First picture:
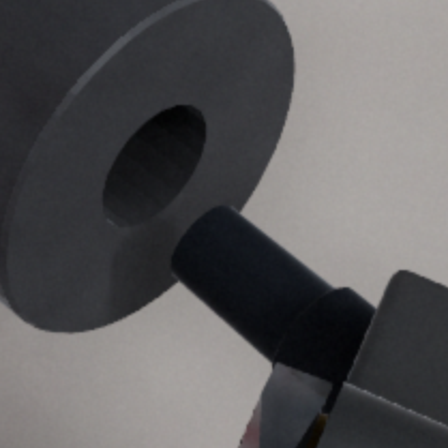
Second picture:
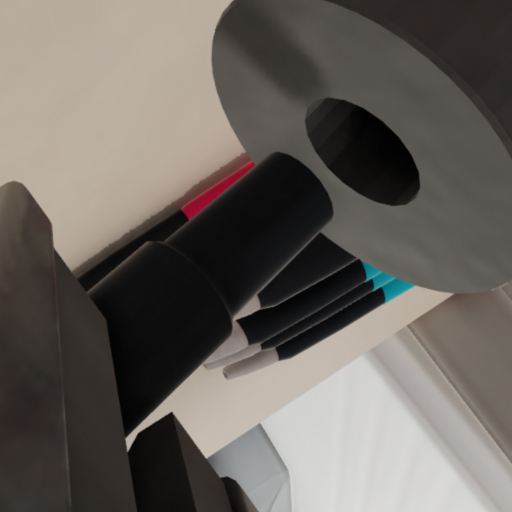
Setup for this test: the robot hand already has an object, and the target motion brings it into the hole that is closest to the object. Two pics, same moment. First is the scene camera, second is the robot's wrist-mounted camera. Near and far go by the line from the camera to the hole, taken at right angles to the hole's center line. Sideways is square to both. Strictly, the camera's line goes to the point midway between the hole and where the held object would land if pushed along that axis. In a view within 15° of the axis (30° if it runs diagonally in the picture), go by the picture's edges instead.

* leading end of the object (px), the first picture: x=202, y=241
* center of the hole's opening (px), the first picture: x=154, y=166
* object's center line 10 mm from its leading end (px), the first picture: x=282, y=308
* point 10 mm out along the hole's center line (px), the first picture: x=233, y=225
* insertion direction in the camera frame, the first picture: [-0.72, -0.52, 0.47]
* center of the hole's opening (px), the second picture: x=361, y=153
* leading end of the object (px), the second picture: x=298, y=189
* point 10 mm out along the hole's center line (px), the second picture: x=295, y=226
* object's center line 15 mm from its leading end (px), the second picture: x=177, y=298
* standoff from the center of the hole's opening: 8.1 mm
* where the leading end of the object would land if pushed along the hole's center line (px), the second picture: x=353, y=129
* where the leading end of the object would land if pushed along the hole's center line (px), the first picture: x=139, y=193
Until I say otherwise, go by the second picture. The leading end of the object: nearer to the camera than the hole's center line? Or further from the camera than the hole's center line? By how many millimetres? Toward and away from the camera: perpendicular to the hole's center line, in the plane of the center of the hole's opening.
2.1 mm nearer
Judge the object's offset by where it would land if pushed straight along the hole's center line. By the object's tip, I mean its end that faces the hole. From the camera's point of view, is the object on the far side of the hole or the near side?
The near side
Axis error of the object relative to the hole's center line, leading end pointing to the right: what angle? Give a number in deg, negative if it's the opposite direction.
5
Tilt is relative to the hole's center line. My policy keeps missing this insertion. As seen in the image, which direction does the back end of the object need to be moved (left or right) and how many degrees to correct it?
Right, 5 degrees
